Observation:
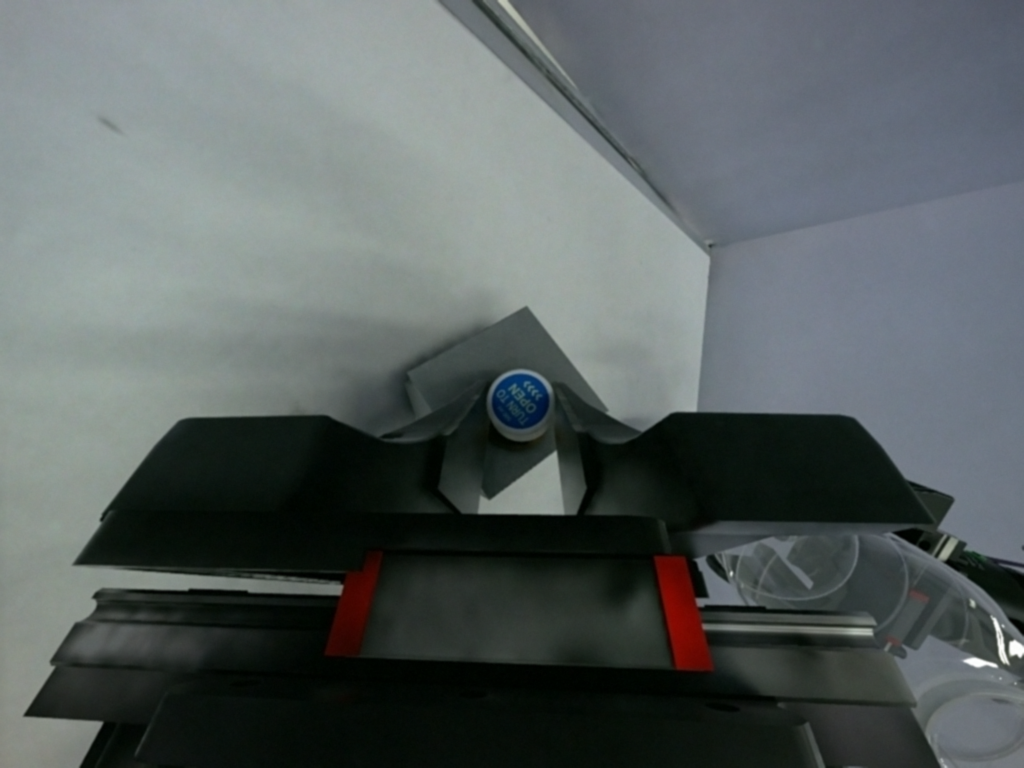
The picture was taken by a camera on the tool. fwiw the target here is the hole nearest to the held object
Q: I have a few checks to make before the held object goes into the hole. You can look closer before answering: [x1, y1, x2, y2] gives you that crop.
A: [450, 350, 580, 480]
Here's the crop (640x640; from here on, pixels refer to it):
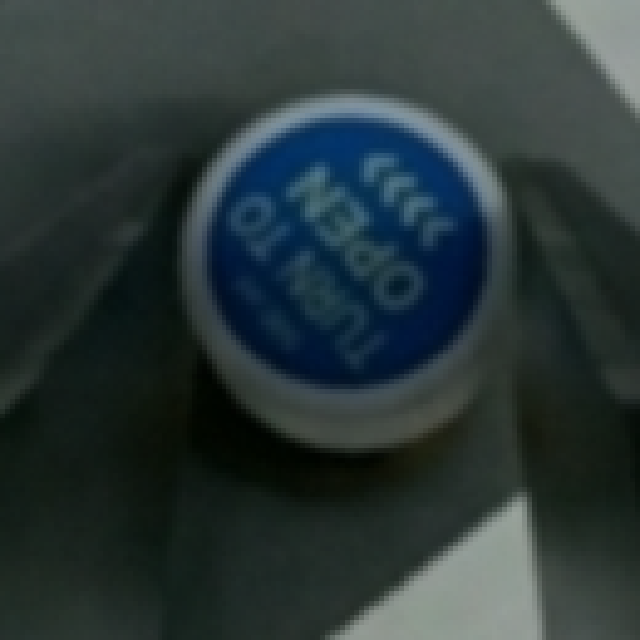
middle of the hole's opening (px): (316, 314)
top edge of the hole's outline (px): (316, 168)
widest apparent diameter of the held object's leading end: 312 px
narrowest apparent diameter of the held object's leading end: 301 px
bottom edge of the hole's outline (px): (317, 469)
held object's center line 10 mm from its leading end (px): (349, 266)
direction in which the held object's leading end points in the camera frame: [0.07, 0.33, 0.94]
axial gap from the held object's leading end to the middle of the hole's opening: 18.6 mm
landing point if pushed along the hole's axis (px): (328, 335)
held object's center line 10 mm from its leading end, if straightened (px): (370, 267)
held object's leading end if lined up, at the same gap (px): (340, 270)
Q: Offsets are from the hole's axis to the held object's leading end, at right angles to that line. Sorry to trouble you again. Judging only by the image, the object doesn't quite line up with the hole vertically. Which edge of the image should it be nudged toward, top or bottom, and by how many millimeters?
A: Top, 2.3 mm
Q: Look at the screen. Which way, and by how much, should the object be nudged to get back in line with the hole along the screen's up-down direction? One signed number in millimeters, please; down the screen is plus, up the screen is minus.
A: -2.3 mm
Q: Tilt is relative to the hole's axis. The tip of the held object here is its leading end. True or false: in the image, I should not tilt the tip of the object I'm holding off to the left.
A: False
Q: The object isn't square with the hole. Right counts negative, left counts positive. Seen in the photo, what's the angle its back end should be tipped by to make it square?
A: -11°
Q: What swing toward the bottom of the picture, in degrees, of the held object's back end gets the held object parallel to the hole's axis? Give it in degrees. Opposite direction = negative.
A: 1
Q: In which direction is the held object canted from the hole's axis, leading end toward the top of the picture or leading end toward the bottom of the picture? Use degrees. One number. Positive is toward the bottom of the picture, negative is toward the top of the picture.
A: 1
